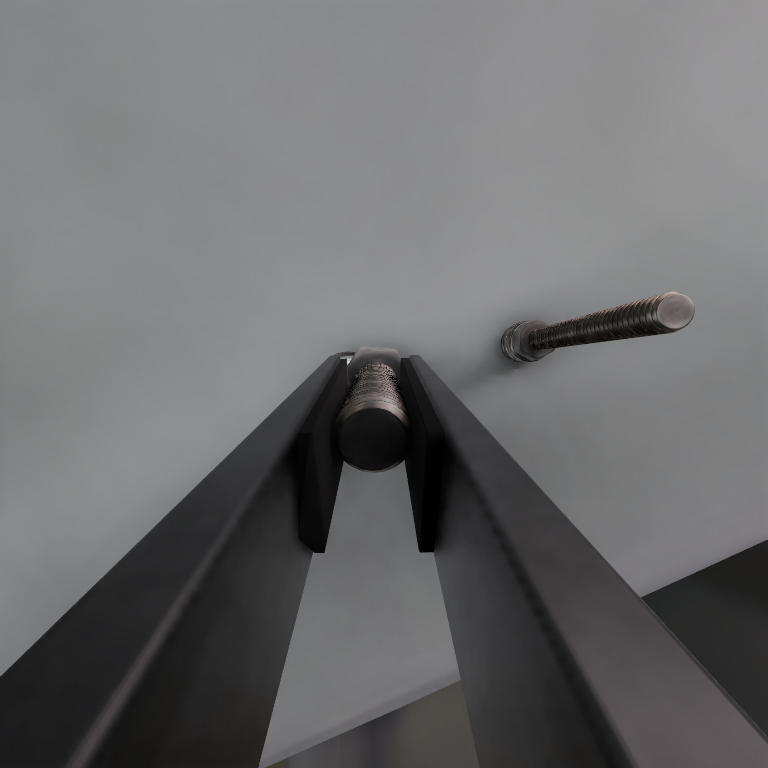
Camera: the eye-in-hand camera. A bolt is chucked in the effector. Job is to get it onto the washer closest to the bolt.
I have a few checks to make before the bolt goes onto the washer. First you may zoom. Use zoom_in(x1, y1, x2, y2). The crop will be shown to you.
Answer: zoom_in(270, 230, 470, 430)
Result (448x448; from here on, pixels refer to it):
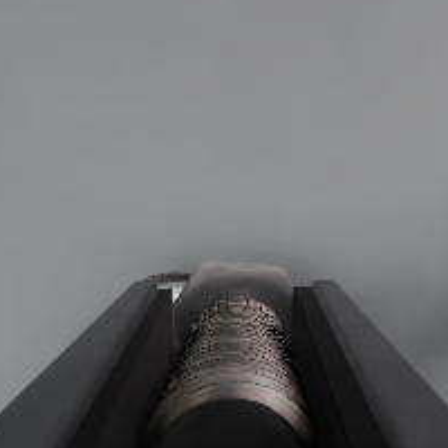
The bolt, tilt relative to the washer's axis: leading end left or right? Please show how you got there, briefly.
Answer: Leading end at [237, 330]
50 mm back along its center line: [233, 413]
If it were straight, that would be at [204, 343]
The difference has a component of 27.6 px right
At about 7.78 px/mm, that's 27.6 / 7.78 = 3.5 mm
Its tail end leans asin(3.5 / 50) = 4° that way, so its leading end points left
Answer: Left
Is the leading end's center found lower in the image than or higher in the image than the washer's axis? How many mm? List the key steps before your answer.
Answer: Leading end at [237, 330], washer at [175, 352]
Gap along the axis ≈ 3.8 mm
Pushed straight on, it lands at [239, 330]
Its miss has a component of 22.4 px up in the image
Scale that way ≈ 4.42 px/mm
Offset = 22.4 / 4.42 = 5.1 mm
Answer: 5.1 mm higher
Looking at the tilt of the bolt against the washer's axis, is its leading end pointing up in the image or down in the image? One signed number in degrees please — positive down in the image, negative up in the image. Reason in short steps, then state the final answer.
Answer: Leading end at [237, 330]
50 mm back along its center line: [233, 413]
If it were straight, that would be at [204, 343]
The difference has a component of 70.7 px down in the image
At about 7.77 px/mm, that's 70.7 / 7.77 = 9.1 mm
Its tail end leans asin(9.1 / 50) = 10° that way, so its leading end points up in the image
Answer: -10
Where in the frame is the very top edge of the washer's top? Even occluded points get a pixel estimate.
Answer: [174, 271]
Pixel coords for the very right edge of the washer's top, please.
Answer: [255, 352]
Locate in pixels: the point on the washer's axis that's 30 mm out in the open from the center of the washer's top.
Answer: [140, 365]
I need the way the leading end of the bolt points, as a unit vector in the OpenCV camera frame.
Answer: [-0.02, -0.24, 0.97]
